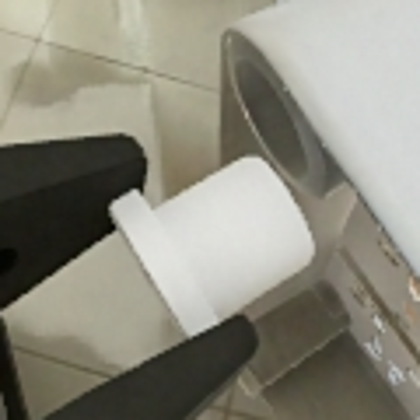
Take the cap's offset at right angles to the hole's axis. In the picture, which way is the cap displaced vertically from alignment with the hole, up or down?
Down
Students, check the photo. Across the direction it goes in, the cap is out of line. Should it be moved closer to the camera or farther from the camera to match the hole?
Closer
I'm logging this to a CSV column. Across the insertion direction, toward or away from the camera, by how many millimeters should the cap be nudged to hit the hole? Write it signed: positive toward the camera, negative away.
3.3
